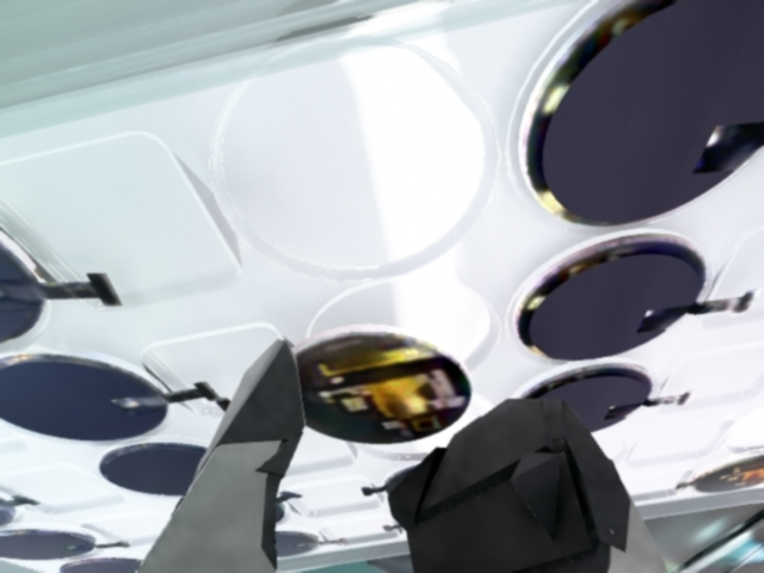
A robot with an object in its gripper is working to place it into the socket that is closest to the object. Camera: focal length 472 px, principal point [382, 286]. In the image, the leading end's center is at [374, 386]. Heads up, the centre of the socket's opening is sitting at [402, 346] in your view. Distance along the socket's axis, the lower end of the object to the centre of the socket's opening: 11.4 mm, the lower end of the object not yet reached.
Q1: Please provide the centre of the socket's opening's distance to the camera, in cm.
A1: 12.2 cm
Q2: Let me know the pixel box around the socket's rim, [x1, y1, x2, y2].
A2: [306, 282, 497, 395]
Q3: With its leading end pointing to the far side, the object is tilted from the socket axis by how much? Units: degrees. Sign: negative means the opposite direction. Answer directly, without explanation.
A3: 3.9
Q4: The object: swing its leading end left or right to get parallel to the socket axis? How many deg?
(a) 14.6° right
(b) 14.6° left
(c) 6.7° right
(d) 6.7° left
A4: d
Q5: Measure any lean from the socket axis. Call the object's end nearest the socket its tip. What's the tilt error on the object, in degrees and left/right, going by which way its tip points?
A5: 6.7° right
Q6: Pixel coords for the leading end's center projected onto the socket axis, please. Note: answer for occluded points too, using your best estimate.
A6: [407, 385]
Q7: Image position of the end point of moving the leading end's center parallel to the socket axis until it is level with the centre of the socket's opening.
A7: [370, 347]
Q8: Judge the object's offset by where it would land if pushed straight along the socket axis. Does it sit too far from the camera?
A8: No.
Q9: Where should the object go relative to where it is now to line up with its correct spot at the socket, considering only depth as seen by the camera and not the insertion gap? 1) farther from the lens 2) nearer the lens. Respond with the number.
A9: 1
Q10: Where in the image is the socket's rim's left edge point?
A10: [306, 357]
